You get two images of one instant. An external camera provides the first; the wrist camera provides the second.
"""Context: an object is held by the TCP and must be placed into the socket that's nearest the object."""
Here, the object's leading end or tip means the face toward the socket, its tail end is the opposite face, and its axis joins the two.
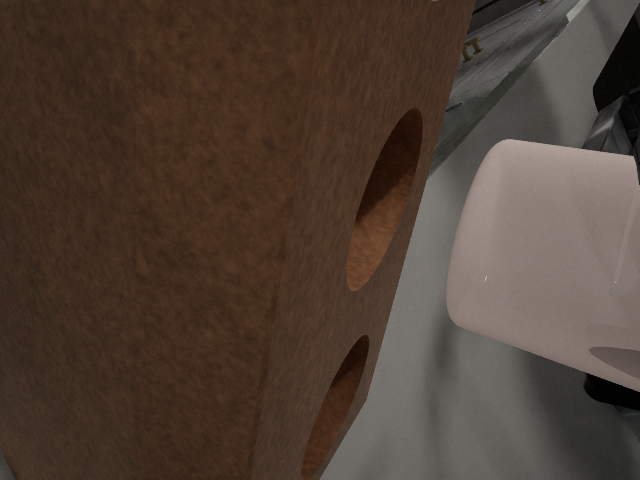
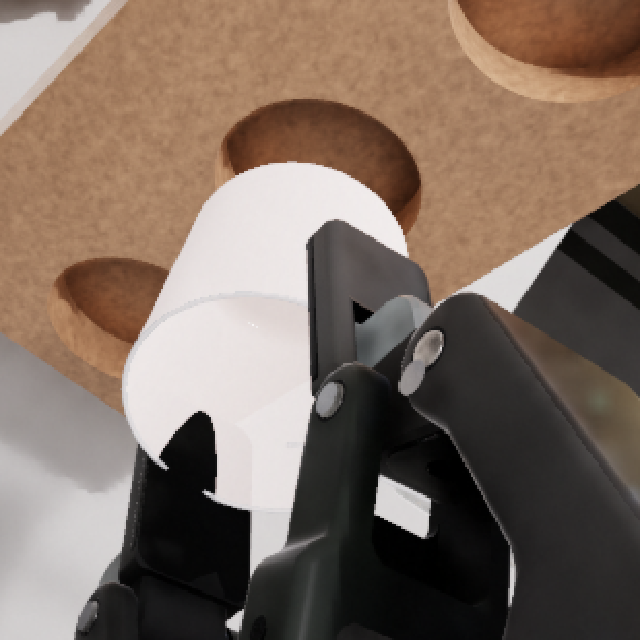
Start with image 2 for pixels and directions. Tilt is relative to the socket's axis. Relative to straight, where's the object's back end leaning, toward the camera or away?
It's leaning toward the camera.
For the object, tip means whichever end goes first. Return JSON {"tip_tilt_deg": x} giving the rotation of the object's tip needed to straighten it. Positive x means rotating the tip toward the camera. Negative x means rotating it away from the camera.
{"tip_tilt_deg": 8}
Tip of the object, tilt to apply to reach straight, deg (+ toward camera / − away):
8°
